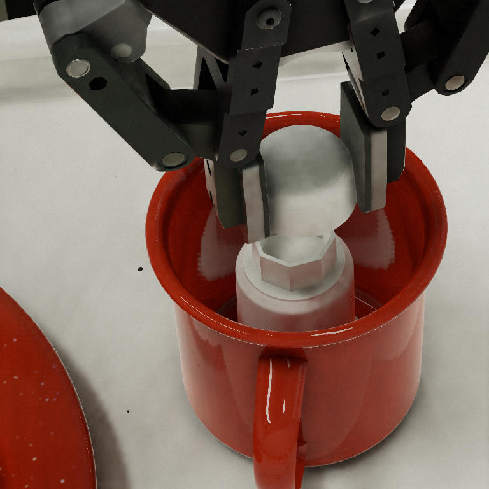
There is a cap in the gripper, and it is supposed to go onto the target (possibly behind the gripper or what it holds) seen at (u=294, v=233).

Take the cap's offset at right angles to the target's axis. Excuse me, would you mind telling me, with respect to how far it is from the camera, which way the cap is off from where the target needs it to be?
Too near the camera

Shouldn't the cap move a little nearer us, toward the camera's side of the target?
No

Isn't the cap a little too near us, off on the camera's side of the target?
Yes

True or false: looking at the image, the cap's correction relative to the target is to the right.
False

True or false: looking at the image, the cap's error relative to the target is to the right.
True
